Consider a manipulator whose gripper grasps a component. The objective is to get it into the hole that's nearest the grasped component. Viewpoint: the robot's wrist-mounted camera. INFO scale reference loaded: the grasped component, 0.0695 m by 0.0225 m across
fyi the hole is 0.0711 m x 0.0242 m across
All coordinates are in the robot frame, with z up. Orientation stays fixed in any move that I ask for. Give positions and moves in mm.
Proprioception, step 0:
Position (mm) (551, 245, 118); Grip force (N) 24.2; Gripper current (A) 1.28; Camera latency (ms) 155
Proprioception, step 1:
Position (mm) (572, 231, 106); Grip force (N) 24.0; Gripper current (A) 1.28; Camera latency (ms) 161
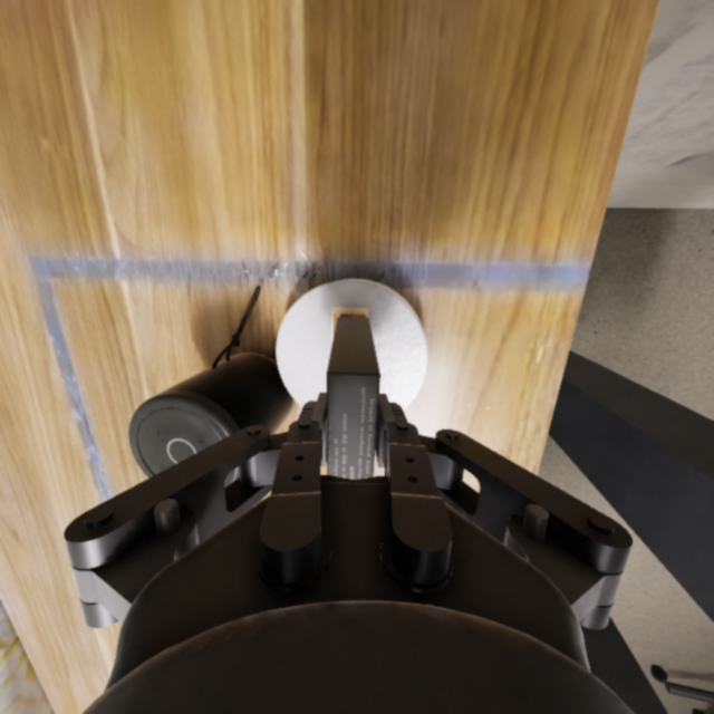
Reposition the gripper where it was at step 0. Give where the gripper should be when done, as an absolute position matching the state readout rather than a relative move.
(551, 245, 118)
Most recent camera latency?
161 ms
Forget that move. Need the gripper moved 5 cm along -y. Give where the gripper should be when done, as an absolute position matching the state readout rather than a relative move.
(572, 181, 106)
